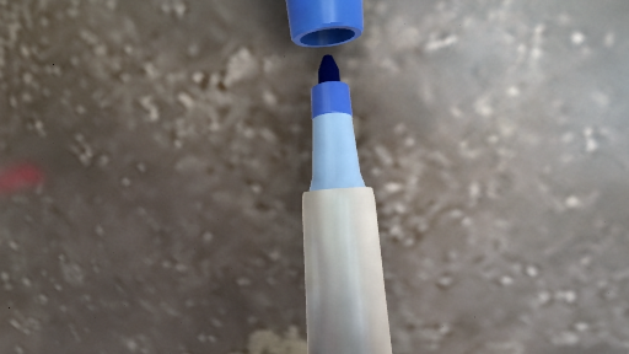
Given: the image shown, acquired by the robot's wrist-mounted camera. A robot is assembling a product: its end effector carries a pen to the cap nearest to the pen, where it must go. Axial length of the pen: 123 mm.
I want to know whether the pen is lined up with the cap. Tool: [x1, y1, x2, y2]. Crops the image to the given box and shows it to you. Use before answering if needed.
[190, 0, 410, 220]
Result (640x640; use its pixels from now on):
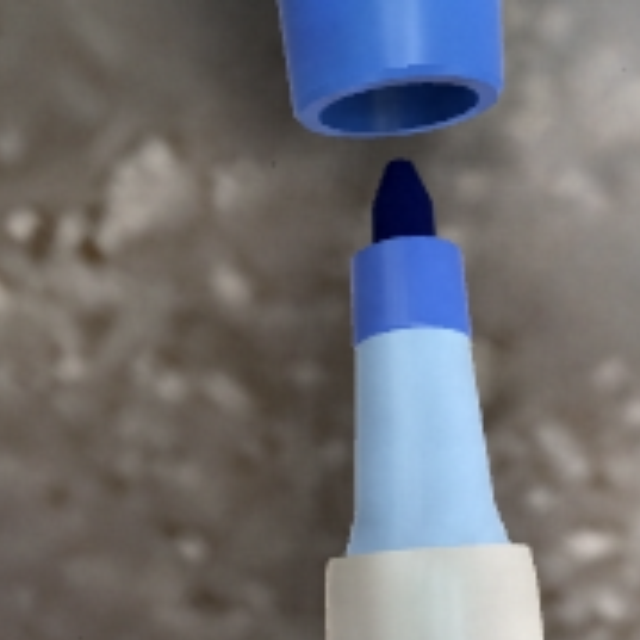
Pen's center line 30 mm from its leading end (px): (430, 595)
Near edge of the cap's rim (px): (396, 84)
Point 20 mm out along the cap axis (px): (423, 394)
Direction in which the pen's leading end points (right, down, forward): [-0.07, -0.99, 0.11]
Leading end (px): (398, 162)
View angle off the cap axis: 75.1°
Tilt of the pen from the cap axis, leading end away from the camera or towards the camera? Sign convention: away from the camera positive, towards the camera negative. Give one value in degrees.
+16.4
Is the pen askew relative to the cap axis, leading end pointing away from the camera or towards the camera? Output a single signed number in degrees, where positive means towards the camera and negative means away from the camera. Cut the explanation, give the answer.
-16.4
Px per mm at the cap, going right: 14.2
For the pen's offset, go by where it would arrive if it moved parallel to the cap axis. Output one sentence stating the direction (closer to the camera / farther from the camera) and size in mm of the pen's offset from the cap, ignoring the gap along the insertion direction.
The pen is 1.8 mm closer to the camera.
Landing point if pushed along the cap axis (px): (393, 103)
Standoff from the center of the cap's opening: 3.9 mm
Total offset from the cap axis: 1.8 mm
